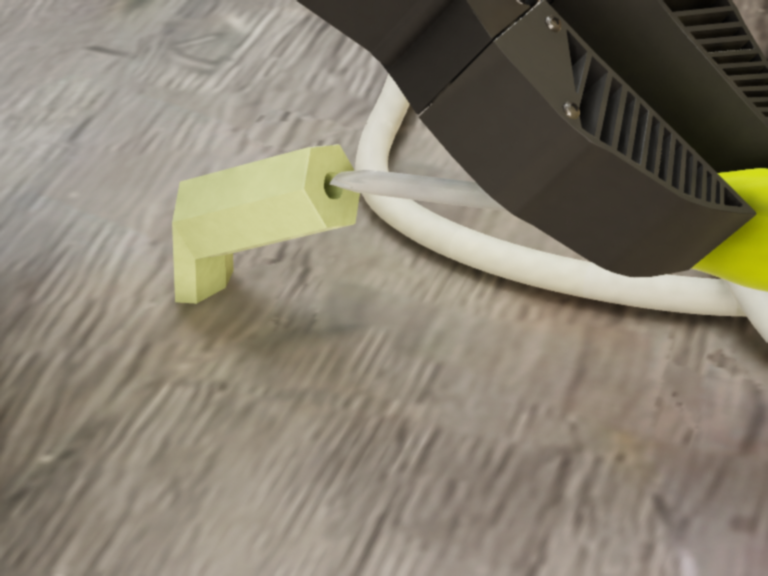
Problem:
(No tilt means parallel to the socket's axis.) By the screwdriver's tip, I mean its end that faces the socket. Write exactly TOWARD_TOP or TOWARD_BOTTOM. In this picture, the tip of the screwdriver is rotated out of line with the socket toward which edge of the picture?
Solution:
TOWARD_TOP

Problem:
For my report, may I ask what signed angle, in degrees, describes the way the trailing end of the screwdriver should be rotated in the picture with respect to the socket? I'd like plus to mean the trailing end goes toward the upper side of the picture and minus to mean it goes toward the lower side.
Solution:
+18°

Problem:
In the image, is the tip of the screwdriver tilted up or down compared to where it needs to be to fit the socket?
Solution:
up

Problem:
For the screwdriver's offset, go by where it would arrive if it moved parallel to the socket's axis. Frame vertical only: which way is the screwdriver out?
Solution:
Toward the top

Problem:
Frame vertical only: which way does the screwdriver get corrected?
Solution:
Toward the bottom

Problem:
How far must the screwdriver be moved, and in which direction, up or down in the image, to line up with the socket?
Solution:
1.6 mm down

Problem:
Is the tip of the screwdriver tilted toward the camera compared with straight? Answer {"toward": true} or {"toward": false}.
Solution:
{"toward": true}

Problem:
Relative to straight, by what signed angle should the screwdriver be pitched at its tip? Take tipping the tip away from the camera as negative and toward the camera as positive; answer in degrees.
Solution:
-5°

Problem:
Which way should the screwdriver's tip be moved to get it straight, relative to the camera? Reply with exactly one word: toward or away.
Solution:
away
